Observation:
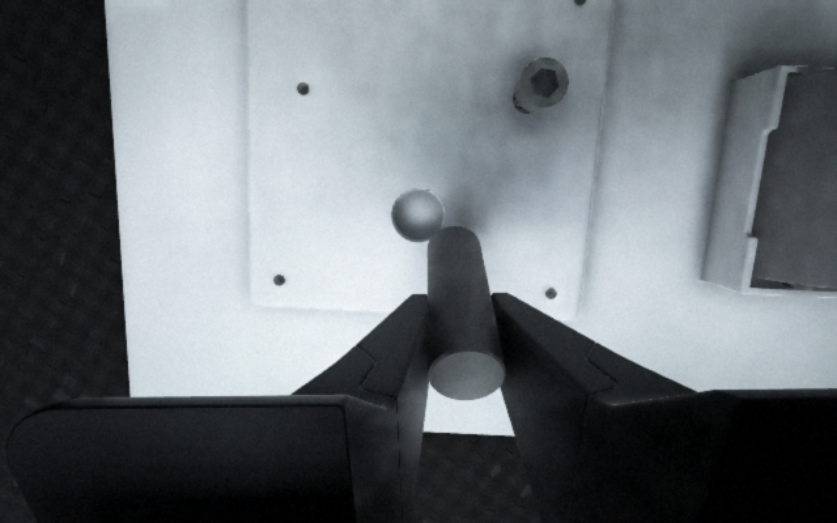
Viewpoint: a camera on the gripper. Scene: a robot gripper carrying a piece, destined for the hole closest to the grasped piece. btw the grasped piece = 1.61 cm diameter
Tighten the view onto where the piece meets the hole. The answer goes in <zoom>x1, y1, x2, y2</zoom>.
<zoom>320, 140, 580, 400</zoom>
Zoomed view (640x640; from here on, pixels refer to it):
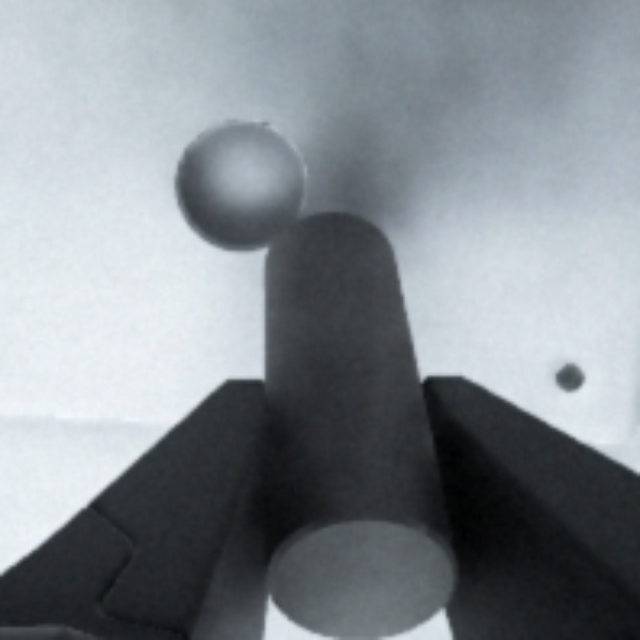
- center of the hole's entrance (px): x=241, y=185
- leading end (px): x=329, y=267
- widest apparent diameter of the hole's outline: 132 px
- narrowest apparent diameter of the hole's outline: 130 px
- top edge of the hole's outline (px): x=241, y=119
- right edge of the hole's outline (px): x=308, y=185
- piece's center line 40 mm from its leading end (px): x=354, y=504
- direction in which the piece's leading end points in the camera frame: [0.01, -0.56, 0.83]
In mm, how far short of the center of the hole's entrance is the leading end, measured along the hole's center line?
Hard to tell from nearly end-on: about 6 to 21 mm. A side view would settle it.
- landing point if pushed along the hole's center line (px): x=323, y=256
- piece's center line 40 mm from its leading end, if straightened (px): x=364, y=329
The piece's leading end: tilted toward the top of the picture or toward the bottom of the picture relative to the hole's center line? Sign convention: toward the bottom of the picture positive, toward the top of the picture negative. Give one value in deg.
-25
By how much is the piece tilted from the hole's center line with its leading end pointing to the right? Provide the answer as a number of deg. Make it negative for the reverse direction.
0
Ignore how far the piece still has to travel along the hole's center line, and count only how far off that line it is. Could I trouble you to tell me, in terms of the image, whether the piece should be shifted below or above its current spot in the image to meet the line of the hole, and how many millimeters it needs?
Above, 9.4 mm
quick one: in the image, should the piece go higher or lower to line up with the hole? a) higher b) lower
a
